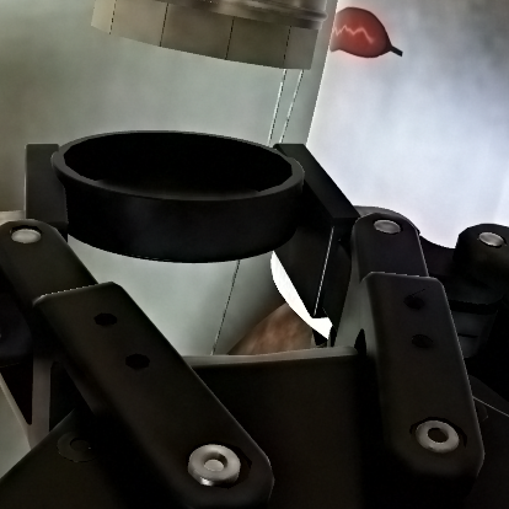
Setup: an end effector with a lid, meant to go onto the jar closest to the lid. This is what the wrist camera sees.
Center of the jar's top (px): [202, 44]
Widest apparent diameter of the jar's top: 222 px
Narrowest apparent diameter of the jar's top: 19 px
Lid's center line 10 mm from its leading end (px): [174, 207]

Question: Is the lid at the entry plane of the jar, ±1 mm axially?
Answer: No

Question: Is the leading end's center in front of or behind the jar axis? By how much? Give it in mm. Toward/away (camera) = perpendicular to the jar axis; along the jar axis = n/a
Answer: Unclear from this view: somewhere between 8.0 mm in front and 5.0 mm behind. A closer look or another angle would help.
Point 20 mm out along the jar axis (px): [183, 142]
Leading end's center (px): [178, 160]

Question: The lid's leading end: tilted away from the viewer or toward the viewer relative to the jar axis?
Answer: Toward

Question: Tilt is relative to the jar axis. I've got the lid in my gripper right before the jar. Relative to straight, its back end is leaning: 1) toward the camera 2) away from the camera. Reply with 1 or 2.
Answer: 2

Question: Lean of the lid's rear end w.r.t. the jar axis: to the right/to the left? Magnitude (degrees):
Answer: Right, 8°
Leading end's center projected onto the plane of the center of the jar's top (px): [200, 45]
